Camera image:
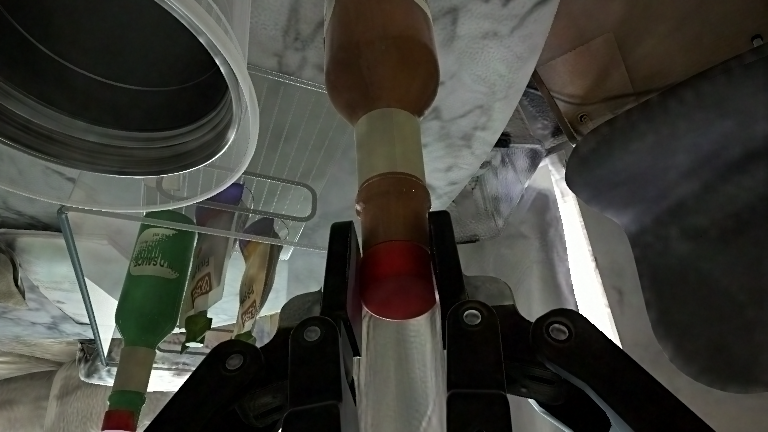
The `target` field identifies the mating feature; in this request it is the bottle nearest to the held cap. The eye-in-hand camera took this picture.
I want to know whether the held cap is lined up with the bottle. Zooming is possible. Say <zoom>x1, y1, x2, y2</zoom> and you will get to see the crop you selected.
<zoom>330, 200, 470, 340</zoom>
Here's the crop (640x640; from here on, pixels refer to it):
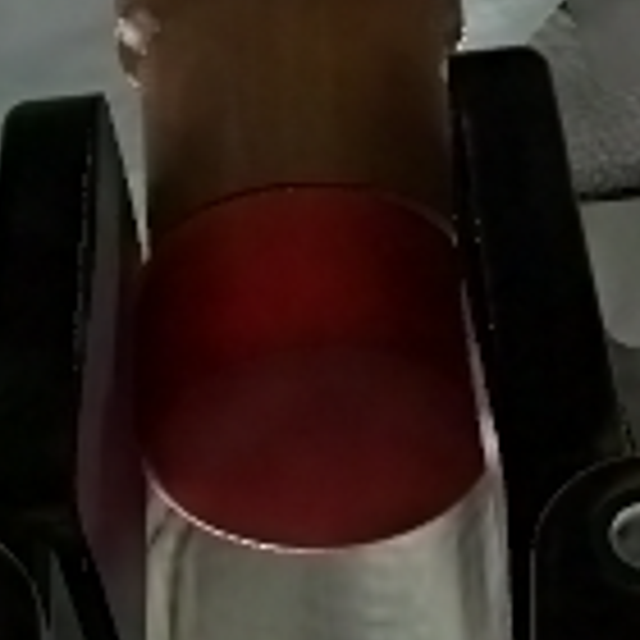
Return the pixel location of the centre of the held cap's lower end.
(304,307)
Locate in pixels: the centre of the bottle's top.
(305,262)
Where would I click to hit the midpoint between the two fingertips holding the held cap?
(282,172)
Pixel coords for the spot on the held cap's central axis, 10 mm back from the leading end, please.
(307,425)
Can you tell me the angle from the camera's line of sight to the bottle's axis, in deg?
62 degrees
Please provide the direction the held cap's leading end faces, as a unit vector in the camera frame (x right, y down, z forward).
[-0.01, -0.71, 0.70]
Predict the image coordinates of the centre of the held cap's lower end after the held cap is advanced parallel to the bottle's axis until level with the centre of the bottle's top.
(301,259)
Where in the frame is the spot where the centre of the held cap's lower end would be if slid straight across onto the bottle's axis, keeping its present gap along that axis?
(308,309)
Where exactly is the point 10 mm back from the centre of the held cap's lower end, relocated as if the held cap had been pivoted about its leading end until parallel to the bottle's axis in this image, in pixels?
(311,440)
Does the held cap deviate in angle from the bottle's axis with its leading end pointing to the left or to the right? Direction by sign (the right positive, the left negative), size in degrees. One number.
1
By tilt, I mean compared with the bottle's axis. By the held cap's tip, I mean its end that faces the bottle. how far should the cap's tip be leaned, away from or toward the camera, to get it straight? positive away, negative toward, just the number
-12°
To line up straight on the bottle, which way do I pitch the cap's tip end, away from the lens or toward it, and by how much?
Toward the lens, 12°
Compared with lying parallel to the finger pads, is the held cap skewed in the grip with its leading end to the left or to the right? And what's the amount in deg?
Right, 2 degrees
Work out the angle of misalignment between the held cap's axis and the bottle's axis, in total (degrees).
12 degrees
